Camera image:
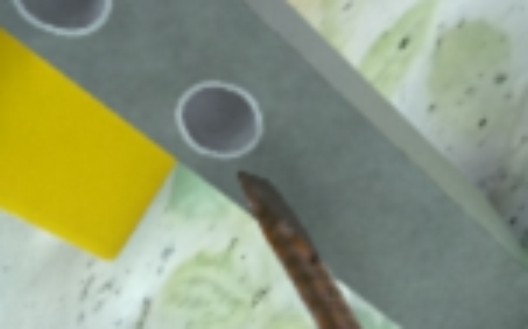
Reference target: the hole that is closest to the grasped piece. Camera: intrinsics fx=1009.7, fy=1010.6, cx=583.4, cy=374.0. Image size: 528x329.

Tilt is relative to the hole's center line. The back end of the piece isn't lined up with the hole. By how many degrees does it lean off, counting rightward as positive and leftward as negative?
+5°

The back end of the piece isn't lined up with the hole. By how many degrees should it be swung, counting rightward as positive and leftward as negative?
-5°

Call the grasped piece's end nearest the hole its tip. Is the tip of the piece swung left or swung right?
It's swung left.

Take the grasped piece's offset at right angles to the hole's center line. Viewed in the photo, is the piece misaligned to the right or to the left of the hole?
Right

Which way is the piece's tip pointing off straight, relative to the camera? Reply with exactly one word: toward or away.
toward

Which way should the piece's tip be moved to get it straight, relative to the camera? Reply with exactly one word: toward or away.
away

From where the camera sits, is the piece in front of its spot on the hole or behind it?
behind

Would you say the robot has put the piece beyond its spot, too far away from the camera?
Yes
